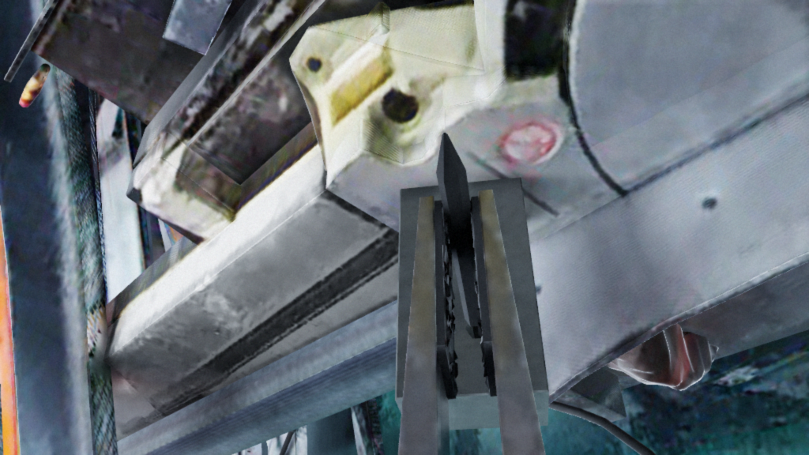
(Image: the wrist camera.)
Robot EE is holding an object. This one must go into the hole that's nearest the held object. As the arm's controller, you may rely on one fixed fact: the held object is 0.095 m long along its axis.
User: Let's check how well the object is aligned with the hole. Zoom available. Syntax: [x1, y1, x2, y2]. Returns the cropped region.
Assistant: [420, 270, 540, 390]
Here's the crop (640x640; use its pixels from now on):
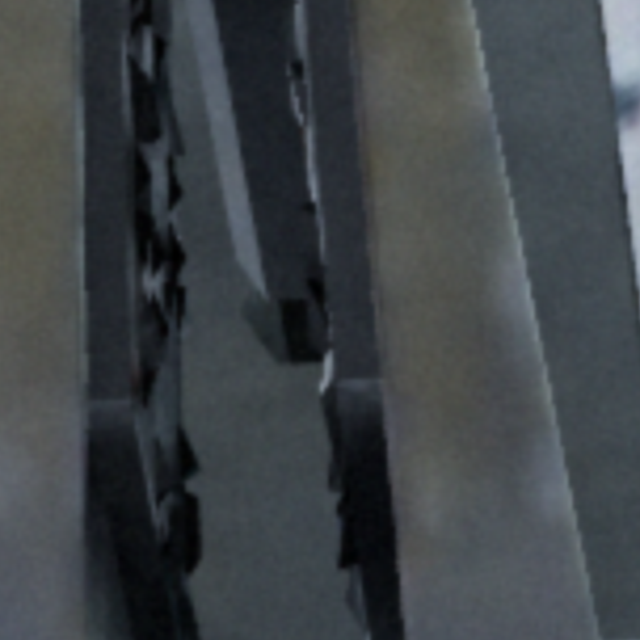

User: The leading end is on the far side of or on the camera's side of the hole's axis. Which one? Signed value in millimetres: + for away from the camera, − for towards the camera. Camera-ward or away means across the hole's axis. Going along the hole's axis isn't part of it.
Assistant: -3.4

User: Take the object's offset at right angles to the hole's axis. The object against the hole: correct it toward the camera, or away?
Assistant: away

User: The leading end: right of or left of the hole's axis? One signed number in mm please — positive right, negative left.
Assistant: -0.5

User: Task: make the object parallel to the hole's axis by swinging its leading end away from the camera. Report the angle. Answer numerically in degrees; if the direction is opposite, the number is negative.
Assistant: -1

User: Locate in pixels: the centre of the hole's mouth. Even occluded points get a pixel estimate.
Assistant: (309, 306)

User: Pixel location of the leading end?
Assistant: (294, 257)

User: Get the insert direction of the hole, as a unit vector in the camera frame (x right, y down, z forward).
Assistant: [0.16, 0.60, 0.78]

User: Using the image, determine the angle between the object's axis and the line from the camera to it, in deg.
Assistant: 28°

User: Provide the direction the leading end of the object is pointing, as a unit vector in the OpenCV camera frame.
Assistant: [0.17, 0.58, 0.79]

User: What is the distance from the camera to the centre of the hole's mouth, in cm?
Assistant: 24.8 cm

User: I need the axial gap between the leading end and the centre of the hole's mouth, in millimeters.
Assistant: 13.3 mm

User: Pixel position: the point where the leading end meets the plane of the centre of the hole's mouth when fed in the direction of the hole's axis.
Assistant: (308, 349)
